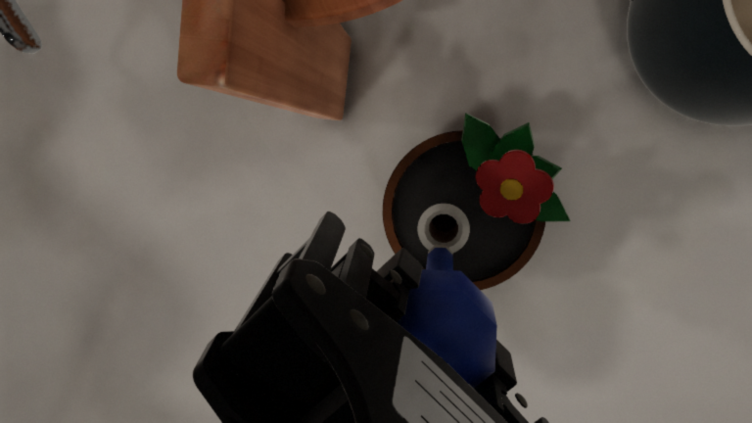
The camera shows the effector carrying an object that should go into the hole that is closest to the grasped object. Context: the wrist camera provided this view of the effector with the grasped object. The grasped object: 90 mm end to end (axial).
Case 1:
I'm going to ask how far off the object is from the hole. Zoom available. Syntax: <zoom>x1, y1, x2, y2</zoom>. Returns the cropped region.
<zoom>380, 170, 510, 300</zoom>
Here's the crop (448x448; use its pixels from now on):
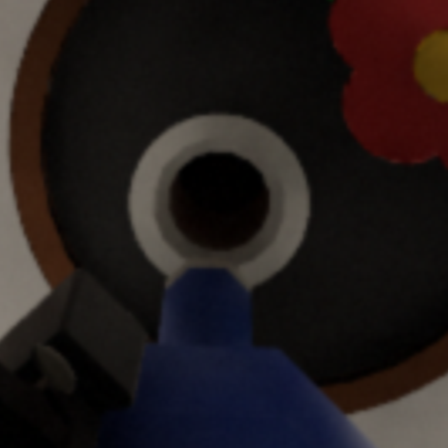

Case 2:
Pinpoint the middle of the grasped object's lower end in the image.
(208, 290)

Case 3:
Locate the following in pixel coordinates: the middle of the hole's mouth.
(218, 203)

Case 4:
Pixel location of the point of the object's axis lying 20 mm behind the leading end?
(205, 345)

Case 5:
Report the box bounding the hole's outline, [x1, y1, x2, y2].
[157, 142, 280, 264]

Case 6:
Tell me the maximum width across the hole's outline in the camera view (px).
123 px

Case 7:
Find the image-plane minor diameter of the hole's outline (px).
121 px

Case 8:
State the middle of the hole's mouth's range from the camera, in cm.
23.4 cm

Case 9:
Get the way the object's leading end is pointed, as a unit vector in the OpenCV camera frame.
[0.13, -0.23, 0.97]

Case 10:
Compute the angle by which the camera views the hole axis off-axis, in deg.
8°

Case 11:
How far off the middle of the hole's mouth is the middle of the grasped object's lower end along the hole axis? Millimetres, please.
Hard to tell when looking along the axis: probably 2 to 26 mm. A look from the side would settle it.

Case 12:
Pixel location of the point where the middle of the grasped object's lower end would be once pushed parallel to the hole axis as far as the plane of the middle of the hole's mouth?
(209, 281)

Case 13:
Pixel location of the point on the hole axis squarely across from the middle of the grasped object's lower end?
(217, 210)

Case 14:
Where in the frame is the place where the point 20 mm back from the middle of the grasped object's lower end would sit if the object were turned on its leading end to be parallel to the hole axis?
(204, 323)

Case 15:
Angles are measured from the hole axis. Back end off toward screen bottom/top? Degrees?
Toward screen bottom, 7°

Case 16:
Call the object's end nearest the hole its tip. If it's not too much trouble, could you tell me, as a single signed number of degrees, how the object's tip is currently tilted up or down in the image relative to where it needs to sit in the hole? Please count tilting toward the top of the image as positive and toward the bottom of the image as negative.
+7°

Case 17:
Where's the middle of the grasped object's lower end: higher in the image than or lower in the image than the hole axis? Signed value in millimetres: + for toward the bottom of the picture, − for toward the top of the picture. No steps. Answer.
+9.6

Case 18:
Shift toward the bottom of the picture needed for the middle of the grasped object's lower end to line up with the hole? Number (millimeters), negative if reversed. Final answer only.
-9.6
